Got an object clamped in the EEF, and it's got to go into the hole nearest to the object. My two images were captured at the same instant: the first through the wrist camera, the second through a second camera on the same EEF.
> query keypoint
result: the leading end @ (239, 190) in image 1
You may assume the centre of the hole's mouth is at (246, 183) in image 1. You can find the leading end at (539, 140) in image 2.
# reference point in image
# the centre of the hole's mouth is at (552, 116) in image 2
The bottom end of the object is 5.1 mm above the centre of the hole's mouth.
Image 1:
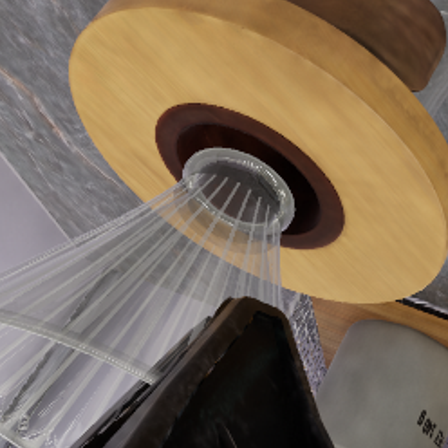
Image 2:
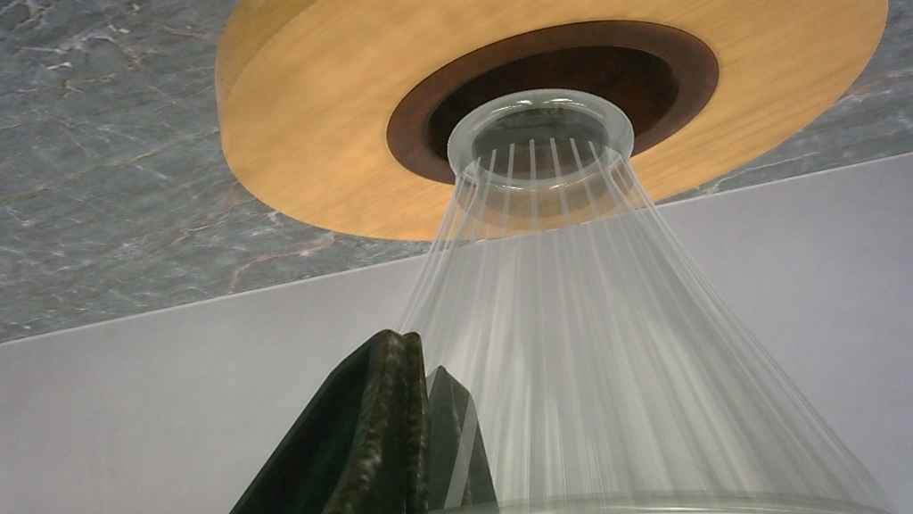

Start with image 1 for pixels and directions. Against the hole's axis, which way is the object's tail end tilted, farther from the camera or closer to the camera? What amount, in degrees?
closer, 9°
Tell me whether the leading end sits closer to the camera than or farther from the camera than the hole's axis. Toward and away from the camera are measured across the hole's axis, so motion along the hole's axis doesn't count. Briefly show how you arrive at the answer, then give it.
Image 1: leading end at (239, 190), hole at (246, 183)
Image 2: leading end at (539, 140), hole at (552, 116)
Let g be the gap along the axis, d the offset away from image 1's camera, and s the offset to the right in image 1
s ≈ -0.5 mm
In image 1 it looks 2.7 mm out along the axis: 0.88 g + 0.48 d = 2.7
In image 2 it looks -3.2 mm across the axis (right is positive): 0.81 d + 0.59 s = -3.2
Solving: g = 5.0 mm, d = -3.6 mm
Final answer: closer
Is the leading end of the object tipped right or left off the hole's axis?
left
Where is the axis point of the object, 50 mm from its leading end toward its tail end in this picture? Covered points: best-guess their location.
(162, 335)
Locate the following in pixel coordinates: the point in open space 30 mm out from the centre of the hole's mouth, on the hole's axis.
(194, 265)
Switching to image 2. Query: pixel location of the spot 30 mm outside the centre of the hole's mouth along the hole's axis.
(586, 267)
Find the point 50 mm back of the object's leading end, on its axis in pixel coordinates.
(563, 402)
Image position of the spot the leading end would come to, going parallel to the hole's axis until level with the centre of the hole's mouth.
(534, 116)
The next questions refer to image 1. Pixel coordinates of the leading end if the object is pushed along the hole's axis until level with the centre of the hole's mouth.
(248, 177)
